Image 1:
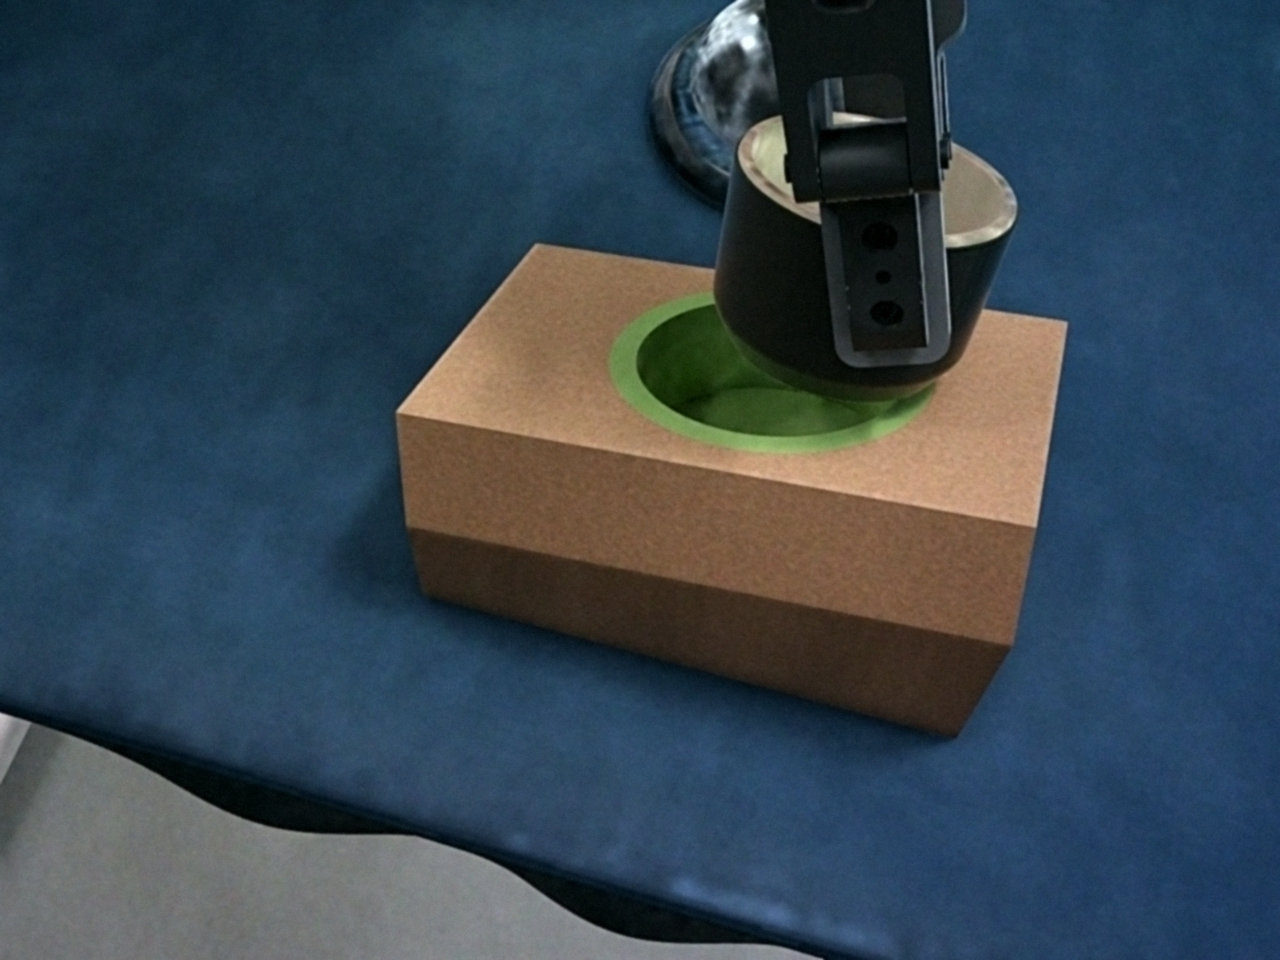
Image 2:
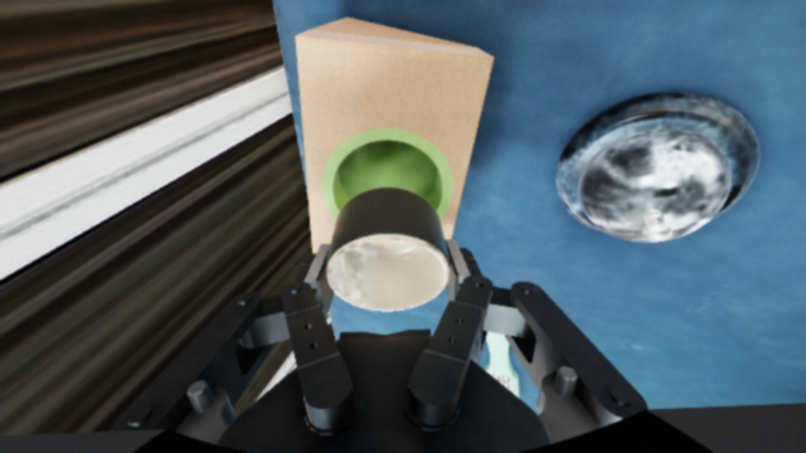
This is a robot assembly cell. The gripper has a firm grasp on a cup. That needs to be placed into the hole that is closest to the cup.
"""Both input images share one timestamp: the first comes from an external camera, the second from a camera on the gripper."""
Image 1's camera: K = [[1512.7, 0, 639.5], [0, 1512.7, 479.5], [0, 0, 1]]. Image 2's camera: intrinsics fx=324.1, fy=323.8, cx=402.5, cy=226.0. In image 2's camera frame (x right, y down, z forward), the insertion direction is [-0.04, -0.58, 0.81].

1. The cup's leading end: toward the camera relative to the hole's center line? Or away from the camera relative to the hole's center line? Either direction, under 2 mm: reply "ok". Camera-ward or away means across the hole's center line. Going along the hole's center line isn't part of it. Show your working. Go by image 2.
Image 2: leading end at (388, 219), hole at (388, 192)
Image 1: leading end at (831, 342), hole at (771, 363)
Let g be the gap along the axis, d the offset away from image 2's camera, and s the offset to the right in image 2
s ≈ 0.2 mm
In image 2 it looks 14.7 mm out along the axis: 0.49 g + 0.87 d = 14.7
In image 1 it looks 5.3 mm out along the axis: 0.87 g - 0.06 d + 0.5 s = 5.3
Solving: g = 6.9 mm, d = 13.0 mm
Final answer: Away
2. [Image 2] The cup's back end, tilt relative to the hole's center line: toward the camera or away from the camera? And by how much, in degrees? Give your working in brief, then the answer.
If it were straight, the cup would be seen about 34° from end-on
It's seen about 43° from end-on
Its back end leans 43 - 34 = 9° away from the camera, so its leading end points toward the camera
Final answer: Away, 9°
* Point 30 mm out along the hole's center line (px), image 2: (388, 223)
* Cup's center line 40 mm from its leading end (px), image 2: (388, 276)
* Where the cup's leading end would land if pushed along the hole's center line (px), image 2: (388, 212)
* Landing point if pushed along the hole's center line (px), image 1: (828, 369)
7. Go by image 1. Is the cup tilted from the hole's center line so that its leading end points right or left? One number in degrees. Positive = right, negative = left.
-9
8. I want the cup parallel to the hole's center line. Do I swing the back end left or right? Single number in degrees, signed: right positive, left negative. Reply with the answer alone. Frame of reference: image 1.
-9
